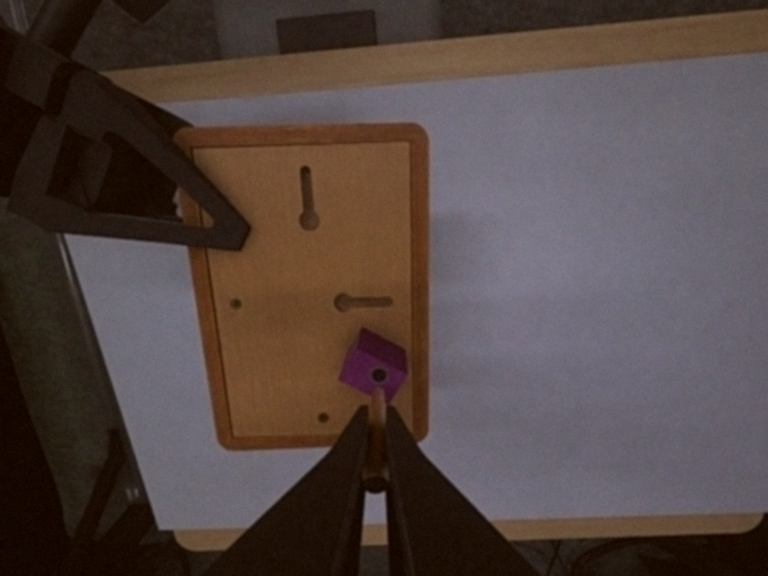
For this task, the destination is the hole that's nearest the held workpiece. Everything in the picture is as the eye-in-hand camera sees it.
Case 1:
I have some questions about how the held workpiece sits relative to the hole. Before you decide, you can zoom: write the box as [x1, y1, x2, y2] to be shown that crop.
[340, 350, 440, 450]
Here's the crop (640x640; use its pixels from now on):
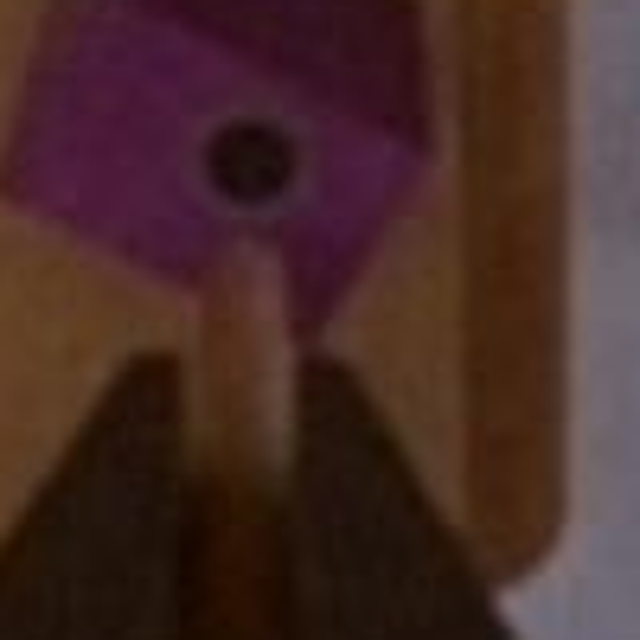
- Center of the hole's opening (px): [250, 162]
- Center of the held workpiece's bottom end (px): [242, 272]
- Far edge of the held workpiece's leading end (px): [239, 305]
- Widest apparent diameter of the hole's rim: 100 px
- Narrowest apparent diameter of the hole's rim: 90 px
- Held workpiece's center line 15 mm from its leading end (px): [237, 441]
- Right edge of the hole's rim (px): [300, 166]
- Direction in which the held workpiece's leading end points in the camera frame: [0.00, -0.32, 0.95]
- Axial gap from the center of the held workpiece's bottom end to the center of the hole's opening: 10 mm
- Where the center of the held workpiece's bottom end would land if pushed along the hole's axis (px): [248, 188]

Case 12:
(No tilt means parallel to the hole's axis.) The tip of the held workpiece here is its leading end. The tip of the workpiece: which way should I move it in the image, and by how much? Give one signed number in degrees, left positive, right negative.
-2°

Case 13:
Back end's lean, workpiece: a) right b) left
a

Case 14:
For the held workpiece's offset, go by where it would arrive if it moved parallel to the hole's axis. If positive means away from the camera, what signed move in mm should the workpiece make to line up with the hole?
-2 mm

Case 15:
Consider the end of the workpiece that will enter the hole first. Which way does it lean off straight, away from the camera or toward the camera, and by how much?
Toward the camera, 5°
